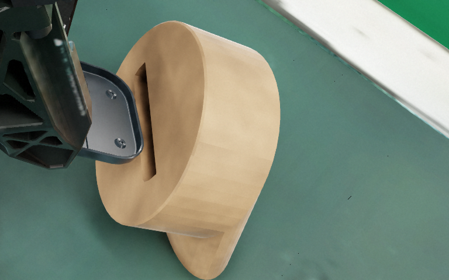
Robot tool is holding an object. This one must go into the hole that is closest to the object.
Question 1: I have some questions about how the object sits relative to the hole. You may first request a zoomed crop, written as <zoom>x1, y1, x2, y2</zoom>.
<zoom>40, 40, 240, 240</zoom>
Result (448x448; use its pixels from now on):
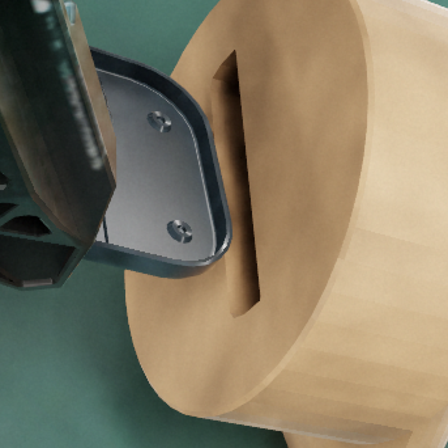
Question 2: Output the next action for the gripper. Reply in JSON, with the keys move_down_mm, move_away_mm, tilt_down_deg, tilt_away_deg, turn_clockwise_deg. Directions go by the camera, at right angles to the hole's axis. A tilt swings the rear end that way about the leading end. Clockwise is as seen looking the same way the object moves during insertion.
{"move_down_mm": -1.0, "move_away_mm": -1.3, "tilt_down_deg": 0, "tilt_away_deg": 0, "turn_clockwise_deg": 10}
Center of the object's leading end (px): [215, 183]
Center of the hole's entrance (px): [233, 181]
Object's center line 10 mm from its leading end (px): [154, 167]
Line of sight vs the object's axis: 63°
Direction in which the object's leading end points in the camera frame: [0.80, 0.23, 0.56]
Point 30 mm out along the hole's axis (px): [44, 130]
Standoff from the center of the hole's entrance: 2.1 mm
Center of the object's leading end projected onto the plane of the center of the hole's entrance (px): [227, 187]
